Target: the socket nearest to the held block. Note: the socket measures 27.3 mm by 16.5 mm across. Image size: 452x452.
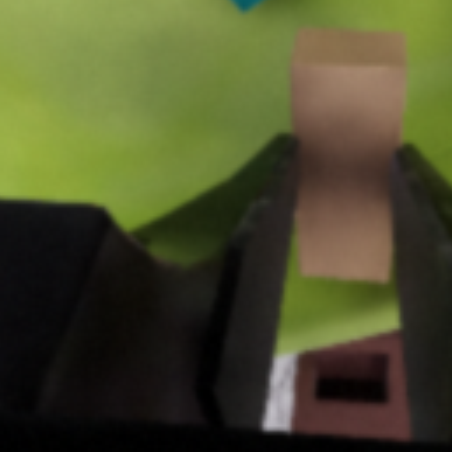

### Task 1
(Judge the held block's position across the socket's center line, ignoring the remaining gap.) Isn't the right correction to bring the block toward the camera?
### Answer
Yes
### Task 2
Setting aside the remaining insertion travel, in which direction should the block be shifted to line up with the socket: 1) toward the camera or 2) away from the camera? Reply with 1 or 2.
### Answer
1
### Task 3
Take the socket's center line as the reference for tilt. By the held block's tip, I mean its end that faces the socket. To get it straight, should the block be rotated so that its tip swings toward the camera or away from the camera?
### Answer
Away from the camera
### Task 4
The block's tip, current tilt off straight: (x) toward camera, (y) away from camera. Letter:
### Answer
x
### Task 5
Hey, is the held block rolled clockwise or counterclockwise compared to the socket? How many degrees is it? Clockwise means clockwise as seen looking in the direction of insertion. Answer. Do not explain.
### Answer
2 deg clockwise
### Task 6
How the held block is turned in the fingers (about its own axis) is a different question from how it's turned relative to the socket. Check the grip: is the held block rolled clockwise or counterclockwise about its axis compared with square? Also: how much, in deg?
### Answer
2 deg clockwise
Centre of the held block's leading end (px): (345, 257)
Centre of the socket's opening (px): (351, 375)
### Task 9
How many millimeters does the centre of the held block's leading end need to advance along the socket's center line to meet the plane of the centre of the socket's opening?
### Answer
Hard to tell from this far: about 69 to 96 mm. A closer look would help.
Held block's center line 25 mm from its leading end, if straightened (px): (346, 209)
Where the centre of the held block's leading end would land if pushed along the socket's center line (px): (343, 359)
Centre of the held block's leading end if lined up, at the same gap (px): (355, 275)
